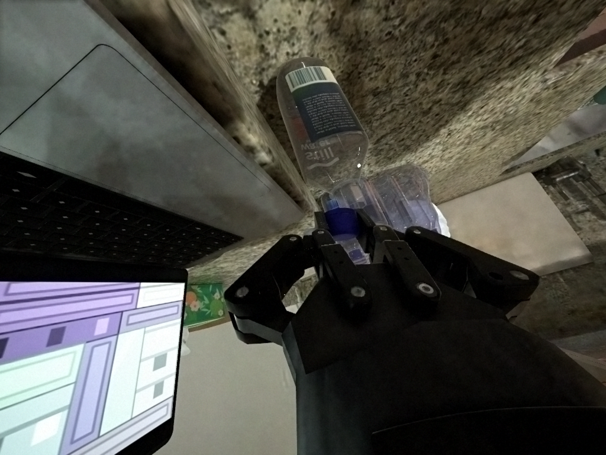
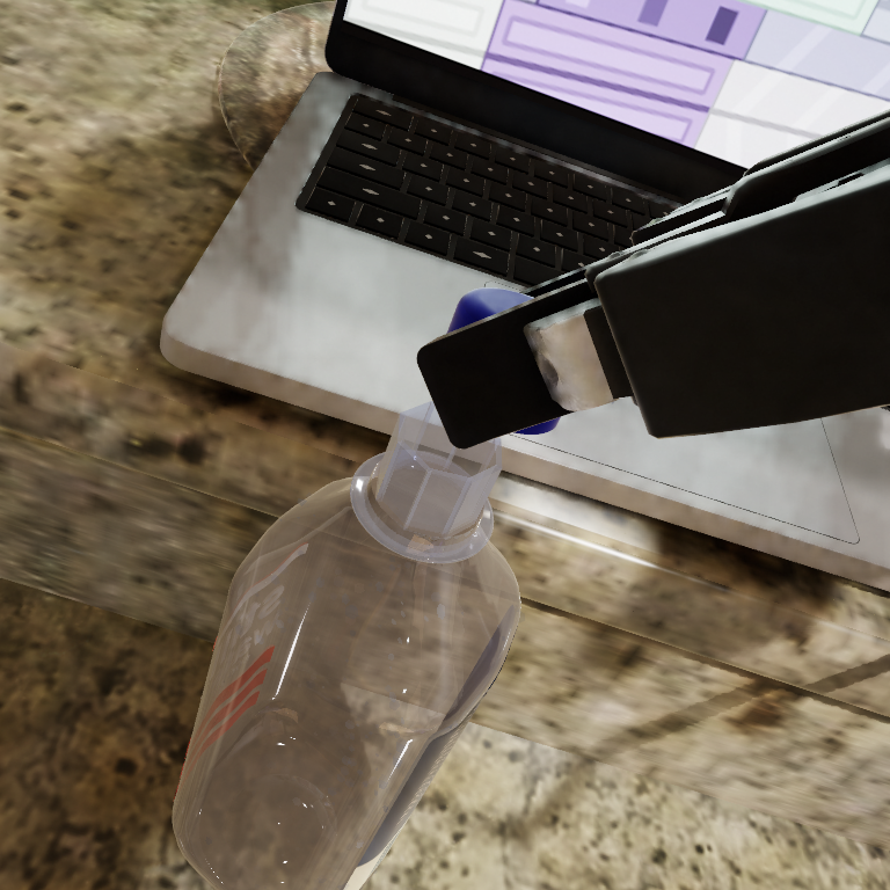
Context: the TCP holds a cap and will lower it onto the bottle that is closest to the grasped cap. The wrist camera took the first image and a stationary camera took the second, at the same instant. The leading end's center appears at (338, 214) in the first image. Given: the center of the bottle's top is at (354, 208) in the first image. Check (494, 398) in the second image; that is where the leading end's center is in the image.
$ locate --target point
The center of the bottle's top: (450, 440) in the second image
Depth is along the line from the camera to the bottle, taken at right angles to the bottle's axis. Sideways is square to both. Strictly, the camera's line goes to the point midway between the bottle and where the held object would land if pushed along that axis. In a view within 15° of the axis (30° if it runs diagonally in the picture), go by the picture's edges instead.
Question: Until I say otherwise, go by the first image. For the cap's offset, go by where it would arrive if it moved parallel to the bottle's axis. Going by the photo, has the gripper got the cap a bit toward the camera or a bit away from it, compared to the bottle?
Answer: A bit toward the camera, 7.5 mm.
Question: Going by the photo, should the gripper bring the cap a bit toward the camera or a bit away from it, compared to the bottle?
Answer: A bit away from the camera, 7.5 mm.
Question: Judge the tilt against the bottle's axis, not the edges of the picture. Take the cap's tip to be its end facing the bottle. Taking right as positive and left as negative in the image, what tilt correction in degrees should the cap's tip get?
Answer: -12.7°
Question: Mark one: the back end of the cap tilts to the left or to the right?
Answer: left
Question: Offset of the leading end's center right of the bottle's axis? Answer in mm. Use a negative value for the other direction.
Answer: -14.2
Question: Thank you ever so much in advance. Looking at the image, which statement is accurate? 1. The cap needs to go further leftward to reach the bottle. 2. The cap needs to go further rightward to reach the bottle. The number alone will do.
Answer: 2
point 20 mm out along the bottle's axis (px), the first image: (362, 228)
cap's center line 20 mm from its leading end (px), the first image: (341, 237)
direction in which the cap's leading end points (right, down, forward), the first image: [-0.06, -0.95, 0.32]
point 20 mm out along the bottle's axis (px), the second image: (483, 366)
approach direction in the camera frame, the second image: [-0.31, 0.71, 0.64]
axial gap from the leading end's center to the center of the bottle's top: 3.2 mm
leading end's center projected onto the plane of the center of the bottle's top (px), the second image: (489, 409)
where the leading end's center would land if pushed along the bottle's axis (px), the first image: (337, 211)
